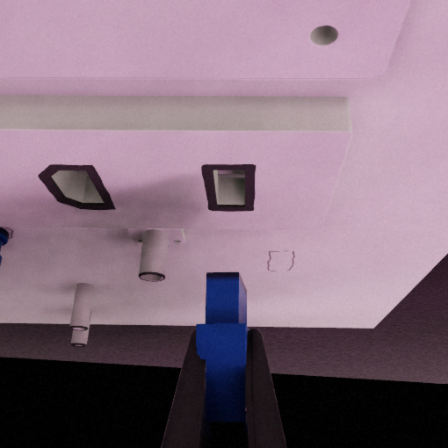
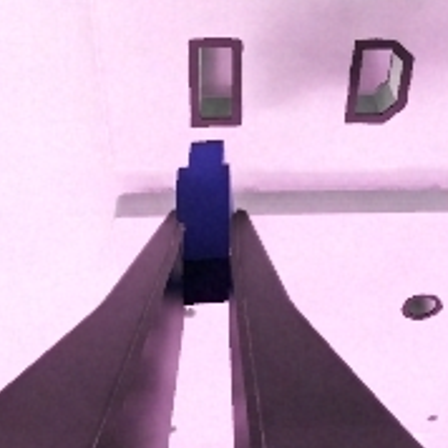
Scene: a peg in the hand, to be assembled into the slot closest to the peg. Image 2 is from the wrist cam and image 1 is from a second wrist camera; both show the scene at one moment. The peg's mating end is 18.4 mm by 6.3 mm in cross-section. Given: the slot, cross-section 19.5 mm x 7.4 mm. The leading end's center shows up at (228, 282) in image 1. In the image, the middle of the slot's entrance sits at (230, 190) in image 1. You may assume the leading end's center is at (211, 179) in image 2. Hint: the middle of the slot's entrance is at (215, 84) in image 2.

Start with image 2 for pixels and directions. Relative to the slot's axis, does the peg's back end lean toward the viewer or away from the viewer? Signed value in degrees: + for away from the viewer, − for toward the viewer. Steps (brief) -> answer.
Leading end at (211, 179)
20 mm back along its center line: (207, 251)
If it were straight, that would be at (208, 260)
The difference has a component of 7.7 px toward the viewer
At about 4.07 px/mm, that's 7.7 / 4.07 = 1.9 mm
Its back end leans asin(1.9 / 20) = 5° that way, so its leading end points away from the viewer
Answer: -5

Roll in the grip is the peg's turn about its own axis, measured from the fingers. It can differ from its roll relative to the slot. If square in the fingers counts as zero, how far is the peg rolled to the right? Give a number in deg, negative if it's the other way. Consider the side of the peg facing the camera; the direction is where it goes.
-5

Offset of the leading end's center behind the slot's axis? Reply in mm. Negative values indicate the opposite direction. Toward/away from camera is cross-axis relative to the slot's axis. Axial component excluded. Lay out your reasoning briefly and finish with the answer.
Image 2: leading end at (211, 179), slot at (215, 84)
Image 1: leading end at (228, 282), slot at (230, 190)
Let g be the gap along the axis, d the offset away from image 2's camera, and s the offset to the right in image 2
s ≈ -0.2 mm
In image 2 it looks 18.7 mm out along the axis: 0.56 g + 0.83 d = 18.7
In image 1 it looks 19.3 mm out along the axis: 0.89 g - 0.46 d = 19.3
Solving: g = 24.7 mm, d = 5.9 mm
Answer: 5.9

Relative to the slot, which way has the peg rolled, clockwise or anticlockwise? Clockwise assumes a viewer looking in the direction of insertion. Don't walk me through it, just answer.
anticlockwise
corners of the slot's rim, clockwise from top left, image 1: (212, 169), (245, 170), (245, 207), (216, 207)
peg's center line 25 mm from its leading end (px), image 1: (226, 411)
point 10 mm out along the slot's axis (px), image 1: (228, 228)
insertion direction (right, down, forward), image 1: [0.02, -0.90, 0.44]
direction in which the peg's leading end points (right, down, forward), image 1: [0.01, -0.93, 0.36]
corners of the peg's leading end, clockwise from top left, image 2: (190, 141), (223, 139), (231, 215), (199, 217)
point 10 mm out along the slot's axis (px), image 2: (214, 110)
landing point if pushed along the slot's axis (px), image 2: (214, 105)
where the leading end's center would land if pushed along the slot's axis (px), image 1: (231, 178)
